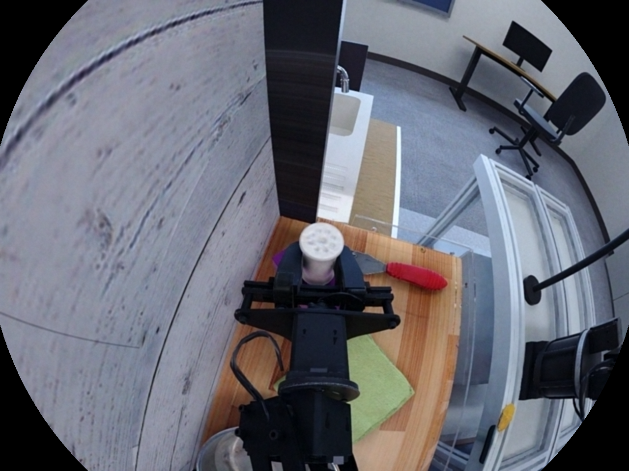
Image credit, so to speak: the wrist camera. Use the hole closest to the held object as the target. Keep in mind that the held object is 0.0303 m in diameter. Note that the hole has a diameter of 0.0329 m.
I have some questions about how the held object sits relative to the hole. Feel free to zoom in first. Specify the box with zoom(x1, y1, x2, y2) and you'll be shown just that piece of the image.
zoom(270, 220, 370, 320)
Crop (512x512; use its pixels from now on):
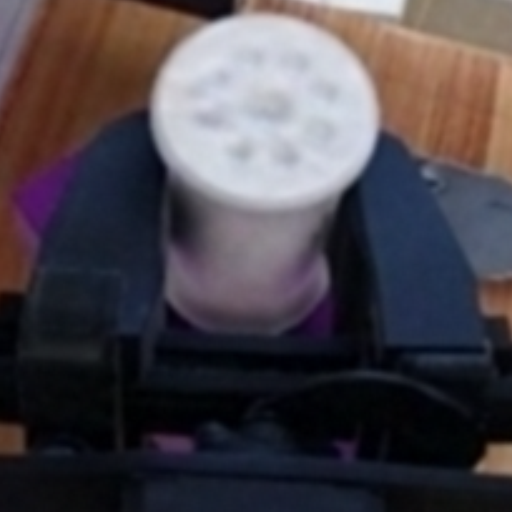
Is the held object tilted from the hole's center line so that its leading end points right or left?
right
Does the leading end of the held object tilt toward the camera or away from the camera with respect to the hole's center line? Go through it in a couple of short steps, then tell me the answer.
Leading end at [243, 257]
50 mm back along its center line: [265, 106]
If it were straight, that would be at [271, 130]
The difference has a component of 22.1 px away from the camera
At about 6.82 px/mm, that's 22.1 / 6.82 = 3.2 mm
Its tail end leans asin(3.2 / 50) = 4° that way, so its leading end points toward the camera
So: toward
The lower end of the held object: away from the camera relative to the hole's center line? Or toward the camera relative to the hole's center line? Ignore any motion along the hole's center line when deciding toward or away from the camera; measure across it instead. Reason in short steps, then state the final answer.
Leading end at [243, 257], hole at [244, 250]
Gap along the axis ≈ 2.9 mm
Pushed straight in, it lands at [242, 262]
Its miss has a component of 12.6 px toward the camera
Scale that way ≈ 5.44 px/mm
Offset = 12.6 / 5.44 = 2.3 mm
So: toward
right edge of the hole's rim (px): [337, 270]
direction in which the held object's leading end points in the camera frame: [-0.05, 0.53, 0.85]
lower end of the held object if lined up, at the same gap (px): [245, 244]
